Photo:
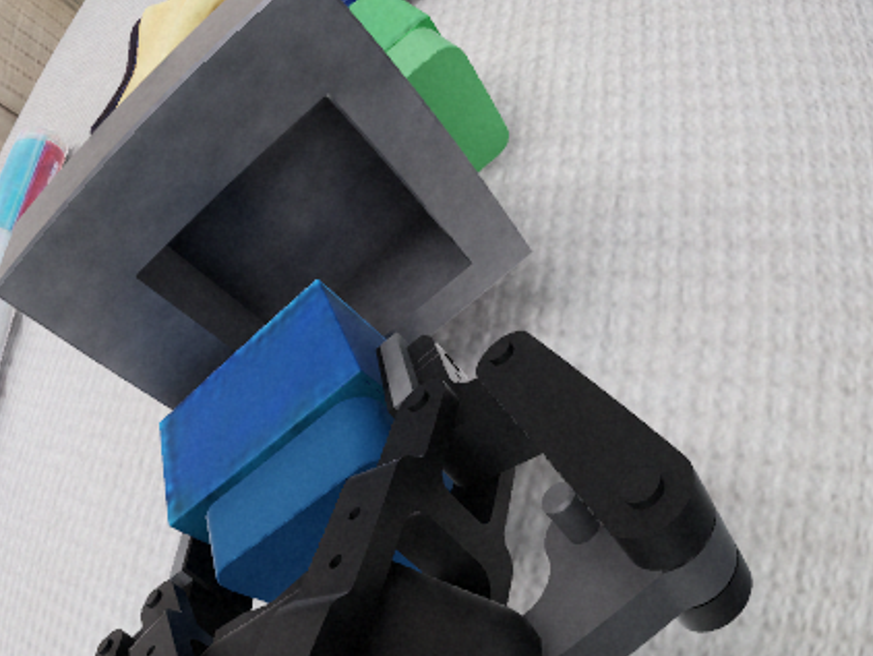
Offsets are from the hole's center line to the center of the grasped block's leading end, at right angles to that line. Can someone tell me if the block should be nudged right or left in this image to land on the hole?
It should be nudged right.
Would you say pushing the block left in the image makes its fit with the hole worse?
Yes
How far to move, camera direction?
42.4 mm toward the camera.
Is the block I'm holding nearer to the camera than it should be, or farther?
It's farther than it should be.
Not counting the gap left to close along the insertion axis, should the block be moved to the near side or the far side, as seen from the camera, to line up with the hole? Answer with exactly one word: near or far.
near
